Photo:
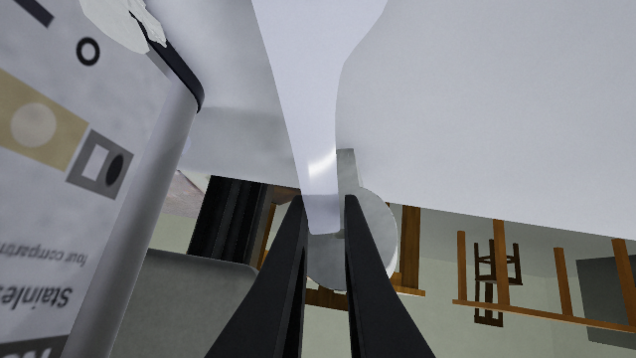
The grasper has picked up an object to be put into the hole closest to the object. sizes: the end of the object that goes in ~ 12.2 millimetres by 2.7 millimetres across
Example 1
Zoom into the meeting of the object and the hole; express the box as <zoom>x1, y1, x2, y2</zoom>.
<zoom>240, 160, 360, 280</zoom>
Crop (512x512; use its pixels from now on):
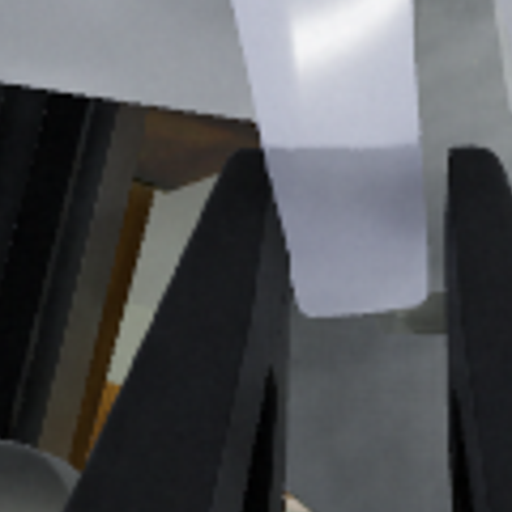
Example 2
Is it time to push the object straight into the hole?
No. Tilt the object's tail end 12° left and 4° toward the bottom of the picture, pivoting on its leading end. Roll it 9° clockwise, as seen from its tail end. Move the object 4.5 mm right and 2.7 mm toward the top of the picture. Then slide it straight in.
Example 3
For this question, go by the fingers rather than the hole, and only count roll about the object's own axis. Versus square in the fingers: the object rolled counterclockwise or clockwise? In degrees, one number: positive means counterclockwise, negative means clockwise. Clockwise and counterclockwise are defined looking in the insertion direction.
6
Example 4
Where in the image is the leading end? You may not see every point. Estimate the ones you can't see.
(362, 306)
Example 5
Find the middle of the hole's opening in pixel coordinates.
(438, 313)
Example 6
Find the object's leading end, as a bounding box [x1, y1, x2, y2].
[311, 290, 414, 320]
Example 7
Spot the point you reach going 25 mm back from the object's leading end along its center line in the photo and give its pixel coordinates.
(358, 213)
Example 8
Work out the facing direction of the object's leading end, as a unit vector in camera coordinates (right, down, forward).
[0.04, 0.46, 0.89]
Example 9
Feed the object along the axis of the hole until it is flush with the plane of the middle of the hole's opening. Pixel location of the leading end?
(398, 340)
